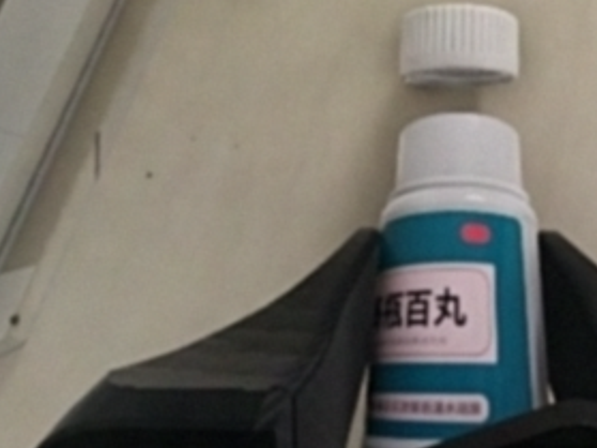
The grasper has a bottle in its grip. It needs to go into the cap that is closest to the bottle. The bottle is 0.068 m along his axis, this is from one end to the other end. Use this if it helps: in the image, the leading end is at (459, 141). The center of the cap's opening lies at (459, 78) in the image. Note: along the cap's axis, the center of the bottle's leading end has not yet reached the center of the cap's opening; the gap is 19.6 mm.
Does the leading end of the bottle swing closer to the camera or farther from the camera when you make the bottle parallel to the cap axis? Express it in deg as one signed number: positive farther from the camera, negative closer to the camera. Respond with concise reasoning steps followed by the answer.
If it were straight, the bottle would be seen about 88° from end-on
It's seen about 65° from end-on
Its back end leans 88 - 65 = 23° closer to the camera, so its leading end points farther from the camera
So: -23
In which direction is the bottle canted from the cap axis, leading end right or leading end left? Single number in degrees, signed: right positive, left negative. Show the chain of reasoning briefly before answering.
Leading end at (459, 141)
50 mm back along its center line: (457, 365)
If it were straight, that would be at (455, 350)
The difference has a component of 1.7 px right
At about 4.49 px/mm, that's 1.7 / 4.49 = 0.4 mm
Its back end leans asin(0.4 / 50) = 0° that way
So: 0
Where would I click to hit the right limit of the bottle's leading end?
(517, 142)
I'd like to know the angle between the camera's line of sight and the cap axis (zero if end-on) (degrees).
81°
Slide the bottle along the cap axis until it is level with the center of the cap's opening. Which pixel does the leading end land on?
(460, 66)
